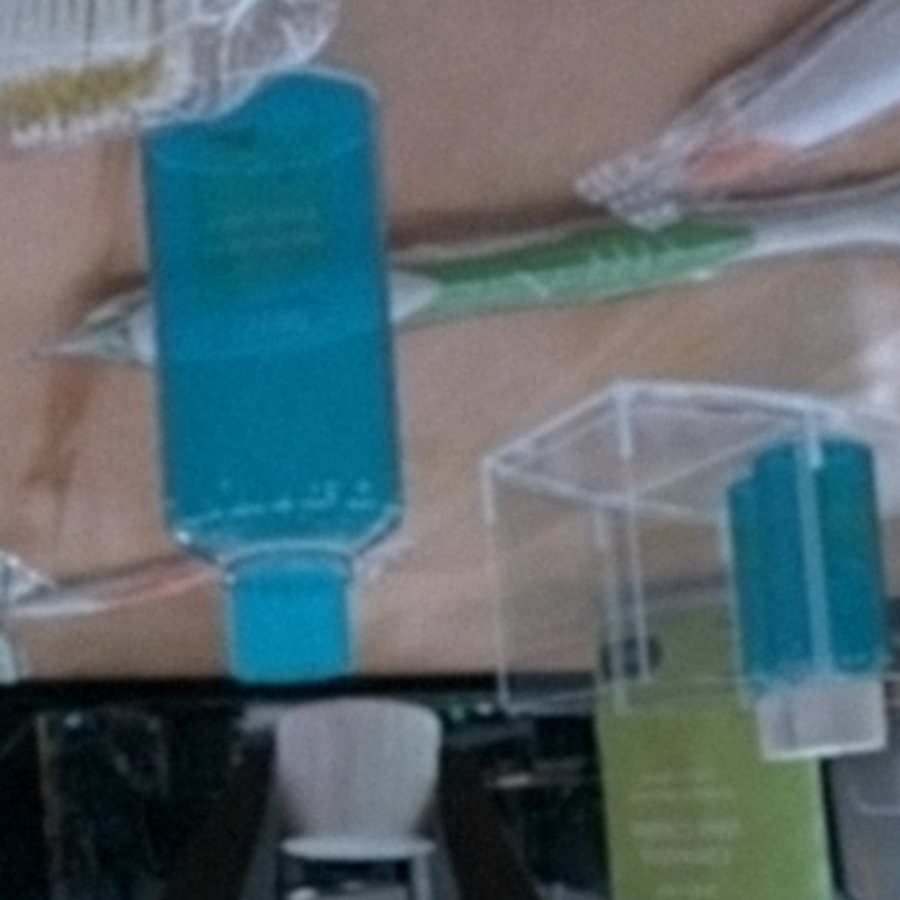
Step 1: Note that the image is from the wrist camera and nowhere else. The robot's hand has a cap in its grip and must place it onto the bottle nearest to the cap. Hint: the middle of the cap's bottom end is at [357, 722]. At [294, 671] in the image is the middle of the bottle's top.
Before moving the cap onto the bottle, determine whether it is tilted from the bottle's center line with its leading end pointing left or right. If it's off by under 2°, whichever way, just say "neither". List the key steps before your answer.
Leading end at [357, 722]
10 mm back along its center line: [357, 790]
If it were straight, that would be at [362, 791]
The difference has a component of 4.5 px left
At about 6.98 px/mm, that's 4.5 / 6.98 = 0.6 mm
Its back end leans asin(0.6 / 10) = 3° that way, so its leading end points right
Answer: Right
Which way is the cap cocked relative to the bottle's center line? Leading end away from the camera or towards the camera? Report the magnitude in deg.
Away, 9°
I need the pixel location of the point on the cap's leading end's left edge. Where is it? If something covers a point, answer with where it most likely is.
[278, 723]
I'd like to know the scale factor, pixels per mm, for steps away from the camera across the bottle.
1.1
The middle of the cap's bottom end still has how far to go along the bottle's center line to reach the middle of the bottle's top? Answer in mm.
8.5 mm
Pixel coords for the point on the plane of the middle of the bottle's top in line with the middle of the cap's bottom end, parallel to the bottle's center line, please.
[353, 664]
